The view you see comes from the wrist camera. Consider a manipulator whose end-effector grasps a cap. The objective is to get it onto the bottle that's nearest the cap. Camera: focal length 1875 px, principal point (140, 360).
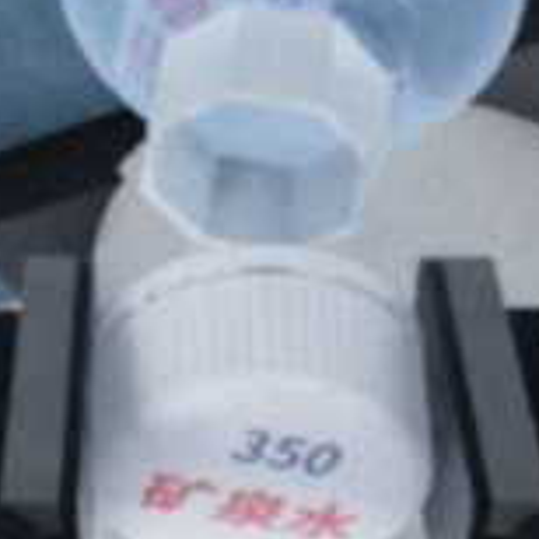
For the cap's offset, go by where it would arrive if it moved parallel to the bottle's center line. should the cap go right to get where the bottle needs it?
no
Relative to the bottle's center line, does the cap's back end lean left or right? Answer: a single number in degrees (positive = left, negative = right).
-8
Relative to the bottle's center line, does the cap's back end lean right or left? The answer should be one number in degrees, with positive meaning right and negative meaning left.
8
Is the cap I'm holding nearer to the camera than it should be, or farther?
It's nearer than it should be.
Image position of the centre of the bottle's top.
(259, 178)
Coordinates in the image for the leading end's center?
(256, 353)
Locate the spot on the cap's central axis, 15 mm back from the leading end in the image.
(261, 474)
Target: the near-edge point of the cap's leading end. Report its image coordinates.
(271, 242)
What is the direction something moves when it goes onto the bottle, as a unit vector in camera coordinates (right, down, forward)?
[0.14, -0.80, 0.58]
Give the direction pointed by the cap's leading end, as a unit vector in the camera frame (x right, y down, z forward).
[0.00, -0.78, 0.63]
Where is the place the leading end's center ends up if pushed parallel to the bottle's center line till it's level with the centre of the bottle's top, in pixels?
(281, 166)
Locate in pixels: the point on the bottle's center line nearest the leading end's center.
(232, 364)
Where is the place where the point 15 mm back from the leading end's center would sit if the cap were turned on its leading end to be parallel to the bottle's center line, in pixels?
(239, 477)
